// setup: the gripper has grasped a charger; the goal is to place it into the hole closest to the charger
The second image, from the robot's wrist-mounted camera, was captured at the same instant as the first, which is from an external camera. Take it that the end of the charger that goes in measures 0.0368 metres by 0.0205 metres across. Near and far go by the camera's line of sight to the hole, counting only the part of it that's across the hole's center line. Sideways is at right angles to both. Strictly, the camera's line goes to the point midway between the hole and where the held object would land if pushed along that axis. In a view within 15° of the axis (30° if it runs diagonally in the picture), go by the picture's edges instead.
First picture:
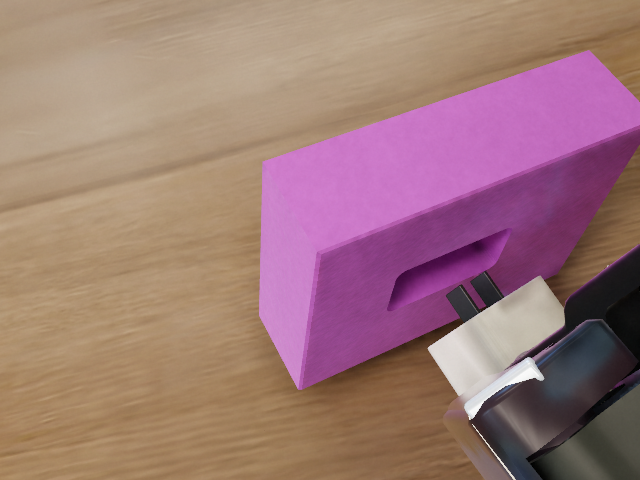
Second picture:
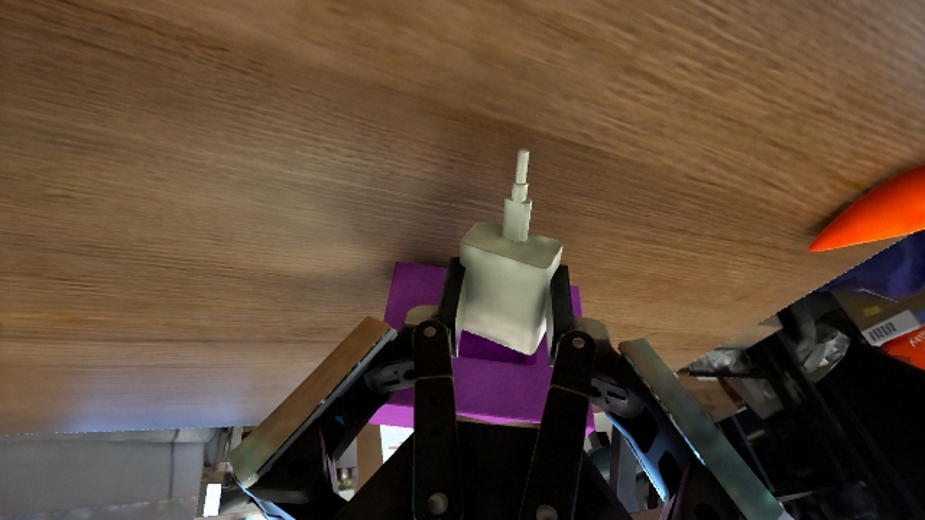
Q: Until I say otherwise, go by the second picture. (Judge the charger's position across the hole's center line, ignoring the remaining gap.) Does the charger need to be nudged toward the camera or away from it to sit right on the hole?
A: Away from it

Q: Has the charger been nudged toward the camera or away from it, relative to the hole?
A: Toward it

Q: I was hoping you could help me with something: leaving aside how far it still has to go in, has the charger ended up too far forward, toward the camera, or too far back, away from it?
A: forward

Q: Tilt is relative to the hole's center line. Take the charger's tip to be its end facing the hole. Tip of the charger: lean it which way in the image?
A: Left

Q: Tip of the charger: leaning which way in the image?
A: Right

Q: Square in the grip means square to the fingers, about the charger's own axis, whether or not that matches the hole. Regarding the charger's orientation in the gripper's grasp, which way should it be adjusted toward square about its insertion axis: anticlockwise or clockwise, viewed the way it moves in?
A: Anticlockwise

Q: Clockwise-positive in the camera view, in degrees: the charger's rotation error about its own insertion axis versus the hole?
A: 24.8°

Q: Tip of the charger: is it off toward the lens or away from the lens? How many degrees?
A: Toward the lens, 11.1°

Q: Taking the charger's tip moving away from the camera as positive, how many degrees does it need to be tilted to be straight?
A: 11.1°

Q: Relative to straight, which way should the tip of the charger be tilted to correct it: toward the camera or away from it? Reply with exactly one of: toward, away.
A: away
